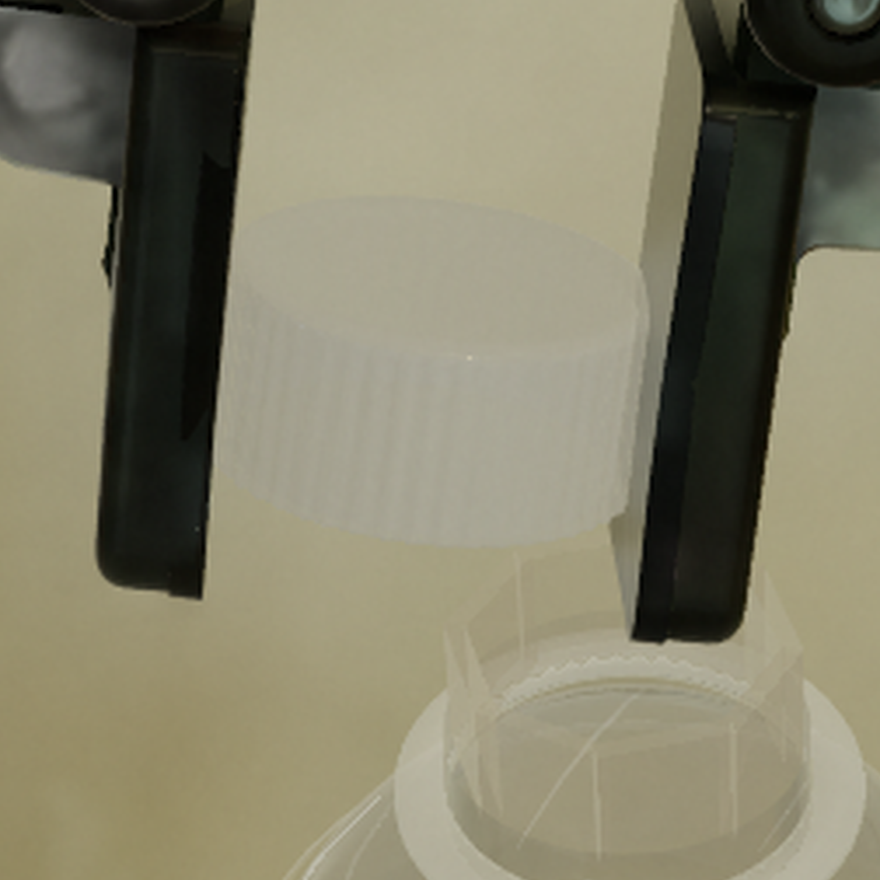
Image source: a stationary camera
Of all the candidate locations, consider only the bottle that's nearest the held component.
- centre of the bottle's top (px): (622, 637)
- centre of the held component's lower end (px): (419, 455)
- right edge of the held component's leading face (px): (638, 479)
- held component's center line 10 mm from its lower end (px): (437, 315)
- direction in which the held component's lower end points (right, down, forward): [-0.10, 0.93, 0.37]
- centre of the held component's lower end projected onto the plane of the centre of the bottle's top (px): (429, 588)
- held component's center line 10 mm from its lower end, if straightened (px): (410, 333)
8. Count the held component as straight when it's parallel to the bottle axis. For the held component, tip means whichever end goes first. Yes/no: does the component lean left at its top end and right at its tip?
no
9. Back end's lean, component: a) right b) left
a
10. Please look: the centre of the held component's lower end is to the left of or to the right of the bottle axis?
left
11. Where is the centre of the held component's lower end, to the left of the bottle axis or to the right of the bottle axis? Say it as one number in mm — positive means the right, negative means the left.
-12.7
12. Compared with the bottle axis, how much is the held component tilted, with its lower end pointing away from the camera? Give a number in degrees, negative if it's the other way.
-14
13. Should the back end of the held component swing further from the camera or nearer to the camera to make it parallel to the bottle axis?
nearer
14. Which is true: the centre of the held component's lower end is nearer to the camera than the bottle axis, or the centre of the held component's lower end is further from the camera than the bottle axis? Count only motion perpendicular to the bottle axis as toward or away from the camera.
further
